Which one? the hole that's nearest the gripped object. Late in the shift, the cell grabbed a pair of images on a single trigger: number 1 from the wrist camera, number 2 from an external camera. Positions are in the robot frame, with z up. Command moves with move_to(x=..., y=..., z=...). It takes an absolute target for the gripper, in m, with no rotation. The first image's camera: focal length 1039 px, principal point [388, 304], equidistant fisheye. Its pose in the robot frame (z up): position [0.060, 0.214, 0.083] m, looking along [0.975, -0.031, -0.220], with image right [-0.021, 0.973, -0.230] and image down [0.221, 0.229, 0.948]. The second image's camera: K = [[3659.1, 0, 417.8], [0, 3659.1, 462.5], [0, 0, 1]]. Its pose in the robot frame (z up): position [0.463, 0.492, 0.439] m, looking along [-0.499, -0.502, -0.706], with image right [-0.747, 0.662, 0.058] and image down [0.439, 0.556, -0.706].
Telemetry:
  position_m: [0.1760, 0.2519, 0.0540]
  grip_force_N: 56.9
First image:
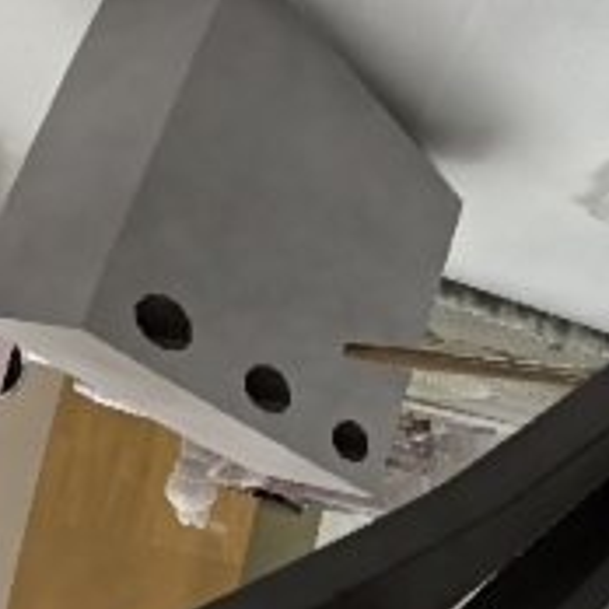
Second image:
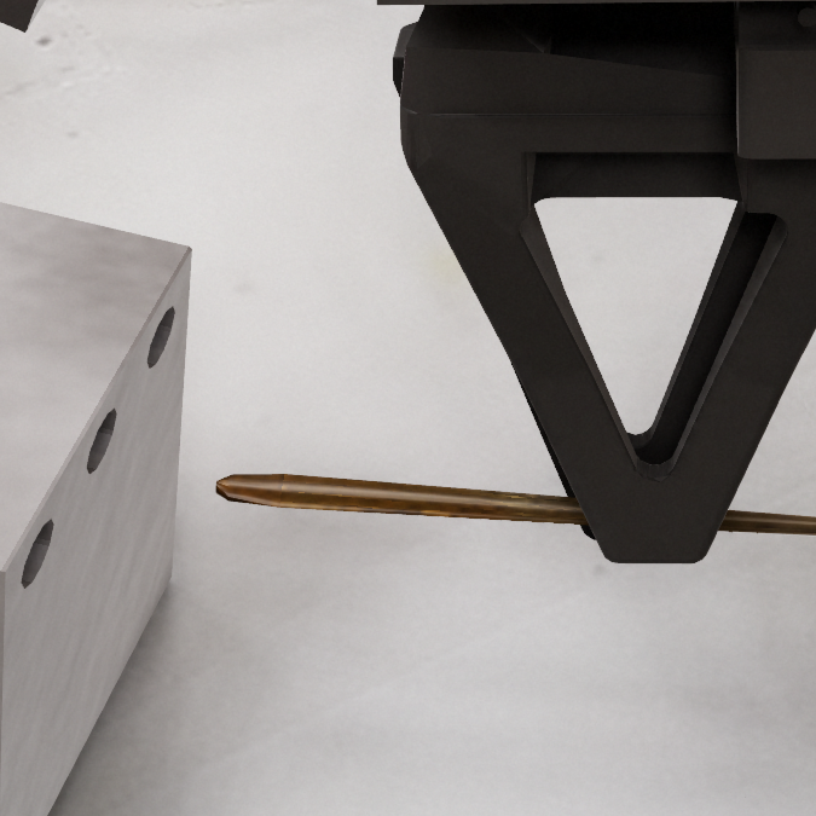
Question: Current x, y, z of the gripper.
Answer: [0.1760, 0.2519, 0.0540]
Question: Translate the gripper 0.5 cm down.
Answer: move_to(x=0.1760, y=0.2519, z=0.0490)
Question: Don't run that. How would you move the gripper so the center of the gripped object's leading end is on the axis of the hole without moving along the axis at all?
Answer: move_to(x=0.1790, y=0.2538, z=0.0613)
